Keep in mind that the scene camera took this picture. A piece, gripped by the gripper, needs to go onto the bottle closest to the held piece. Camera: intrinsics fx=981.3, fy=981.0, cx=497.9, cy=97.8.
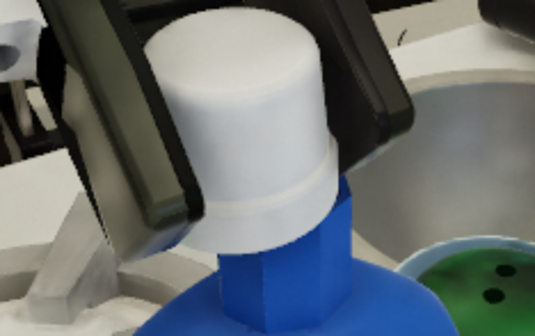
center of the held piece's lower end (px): (244, 189)
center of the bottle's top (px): (281, 187)
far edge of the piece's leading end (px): (242, 133)
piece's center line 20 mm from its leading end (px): (232, 68)
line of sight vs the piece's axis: 49°
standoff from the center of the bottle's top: 3 mm
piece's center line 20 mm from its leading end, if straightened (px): (236, 59)
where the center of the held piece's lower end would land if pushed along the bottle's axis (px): (245, 209)
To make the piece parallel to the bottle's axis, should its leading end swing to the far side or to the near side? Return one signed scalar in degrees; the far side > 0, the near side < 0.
-6
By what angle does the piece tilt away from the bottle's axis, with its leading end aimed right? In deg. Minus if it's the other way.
1
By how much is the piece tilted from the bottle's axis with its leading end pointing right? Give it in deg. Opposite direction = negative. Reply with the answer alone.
1
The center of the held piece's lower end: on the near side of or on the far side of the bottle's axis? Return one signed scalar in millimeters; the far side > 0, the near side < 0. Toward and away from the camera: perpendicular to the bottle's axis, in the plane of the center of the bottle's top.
-5
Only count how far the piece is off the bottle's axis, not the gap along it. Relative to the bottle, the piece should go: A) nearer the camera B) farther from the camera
B
